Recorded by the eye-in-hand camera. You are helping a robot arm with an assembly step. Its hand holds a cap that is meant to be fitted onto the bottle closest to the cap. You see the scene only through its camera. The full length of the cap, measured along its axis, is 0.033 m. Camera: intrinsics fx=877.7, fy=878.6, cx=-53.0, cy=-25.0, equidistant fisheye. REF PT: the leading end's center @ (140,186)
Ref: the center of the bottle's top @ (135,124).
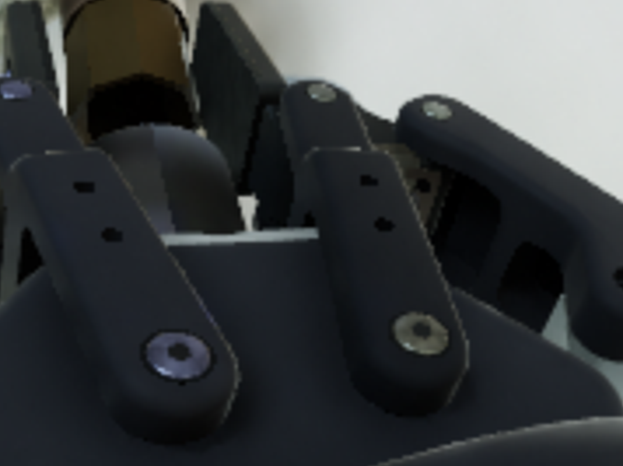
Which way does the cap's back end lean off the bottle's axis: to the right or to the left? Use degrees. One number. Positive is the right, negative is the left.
4
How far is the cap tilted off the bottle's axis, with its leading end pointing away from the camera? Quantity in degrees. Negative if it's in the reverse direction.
1
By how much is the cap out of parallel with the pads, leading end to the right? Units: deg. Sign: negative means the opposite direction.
0
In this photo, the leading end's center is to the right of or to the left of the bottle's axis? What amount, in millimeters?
0 mm
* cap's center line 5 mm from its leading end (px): (144,207)
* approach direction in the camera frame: [0.08, -0.56, 0.83]
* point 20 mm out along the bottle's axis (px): (144,205)
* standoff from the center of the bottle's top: 17 mm
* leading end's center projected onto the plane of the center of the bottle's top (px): (132,119)
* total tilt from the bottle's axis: 4°
